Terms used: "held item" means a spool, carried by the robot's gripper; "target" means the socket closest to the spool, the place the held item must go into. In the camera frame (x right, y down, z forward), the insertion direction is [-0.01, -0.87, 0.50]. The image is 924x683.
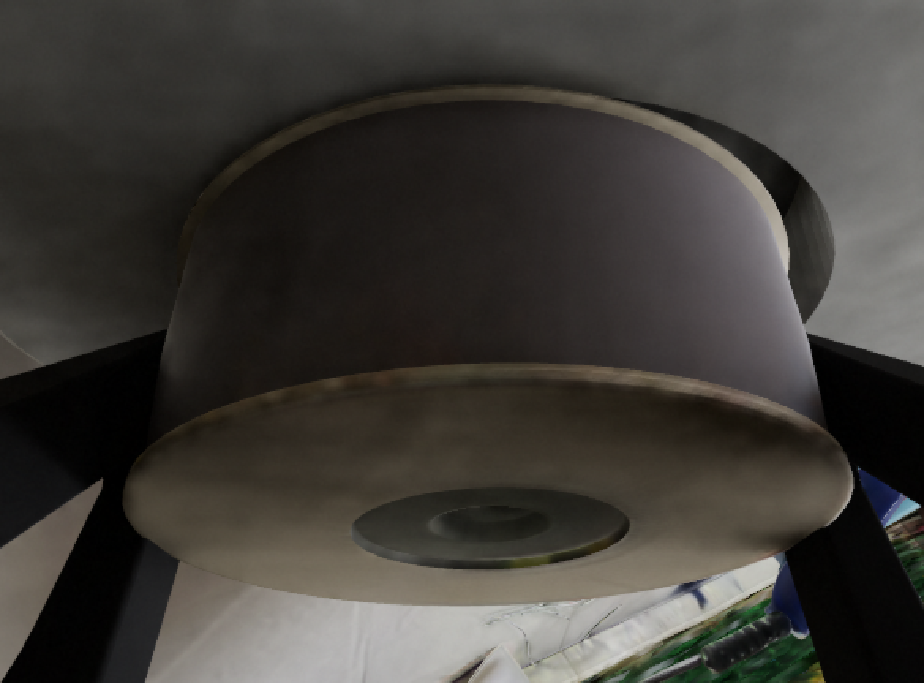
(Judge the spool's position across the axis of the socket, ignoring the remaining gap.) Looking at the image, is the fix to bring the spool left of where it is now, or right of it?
The fix is to bring it right.
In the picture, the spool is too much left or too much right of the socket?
Too much left
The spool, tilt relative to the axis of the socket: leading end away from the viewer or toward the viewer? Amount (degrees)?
away, 1 degree
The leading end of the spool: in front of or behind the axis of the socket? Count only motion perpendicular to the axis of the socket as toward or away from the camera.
in front
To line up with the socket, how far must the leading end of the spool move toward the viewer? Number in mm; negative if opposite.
-3.8
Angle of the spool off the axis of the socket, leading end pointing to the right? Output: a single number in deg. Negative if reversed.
-1
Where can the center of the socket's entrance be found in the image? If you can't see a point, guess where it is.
(531, 314)
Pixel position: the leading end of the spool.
(484, 313)
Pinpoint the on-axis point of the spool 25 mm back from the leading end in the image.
(489, 519)
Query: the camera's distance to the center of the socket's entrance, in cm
9.6 cm
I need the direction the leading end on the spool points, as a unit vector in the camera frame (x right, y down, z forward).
[-0.03, -0.86, 0.51]
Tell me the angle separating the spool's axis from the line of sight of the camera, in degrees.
58 degrees
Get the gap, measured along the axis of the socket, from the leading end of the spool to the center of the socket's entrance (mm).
2.0 mm
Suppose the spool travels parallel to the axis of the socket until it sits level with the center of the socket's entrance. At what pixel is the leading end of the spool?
(484, 299)
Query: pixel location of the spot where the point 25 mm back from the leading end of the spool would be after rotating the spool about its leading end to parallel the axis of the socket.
(487, 520)
